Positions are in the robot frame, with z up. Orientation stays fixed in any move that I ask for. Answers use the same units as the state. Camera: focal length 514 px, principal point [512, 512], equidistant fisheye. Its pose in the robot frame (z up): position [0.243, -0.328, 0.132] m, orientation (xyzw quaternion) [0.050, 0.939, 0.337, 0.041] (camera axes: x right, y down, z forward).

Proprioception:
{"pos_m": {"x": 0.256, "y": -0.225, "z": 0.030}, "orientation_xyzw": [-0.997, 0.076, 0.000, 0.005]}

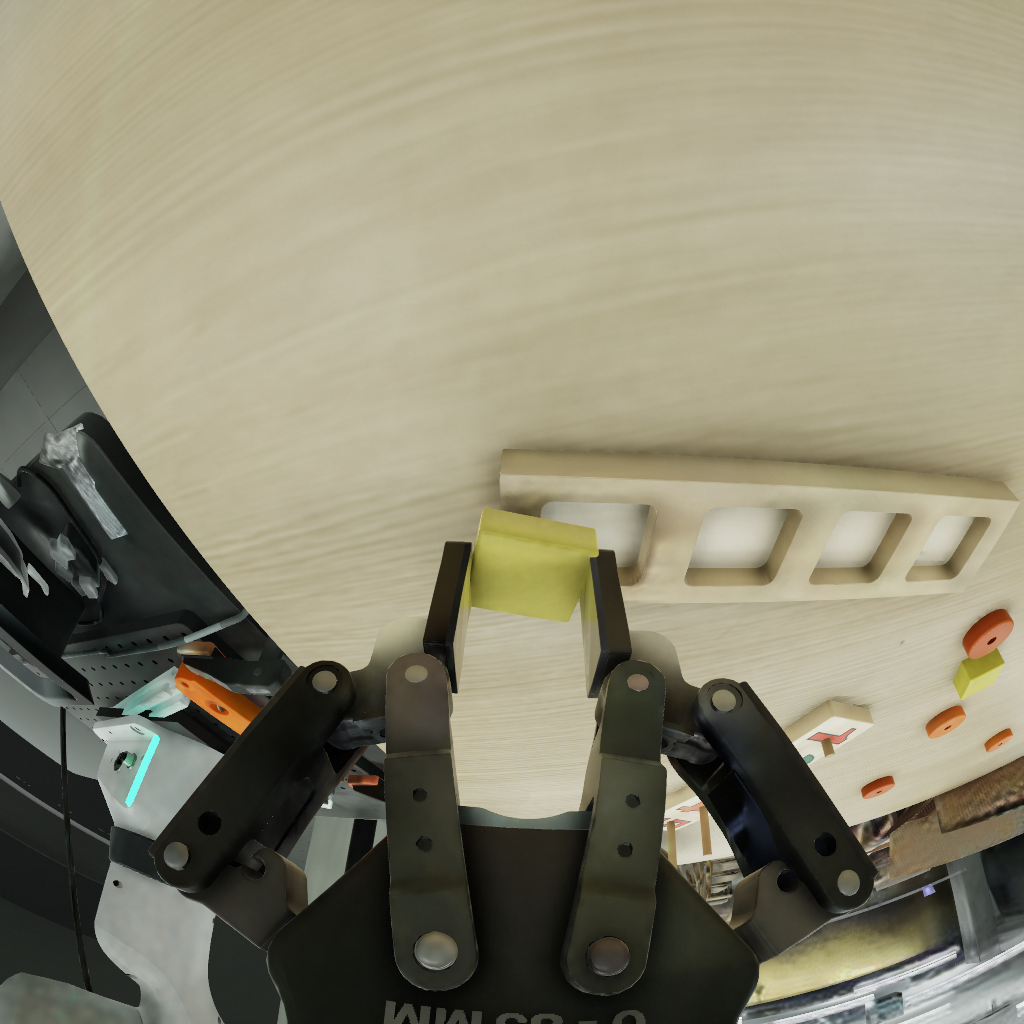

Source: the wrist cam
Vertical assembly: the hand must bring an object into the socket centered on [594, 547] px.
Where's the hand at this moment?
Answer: {"x": 0.256, "y": -0.225, "z": 0.030}
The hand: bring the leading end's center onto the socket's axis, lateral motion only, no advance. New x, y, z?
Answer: {"x": 0.236, "y": -0.215, "z": 0.030}
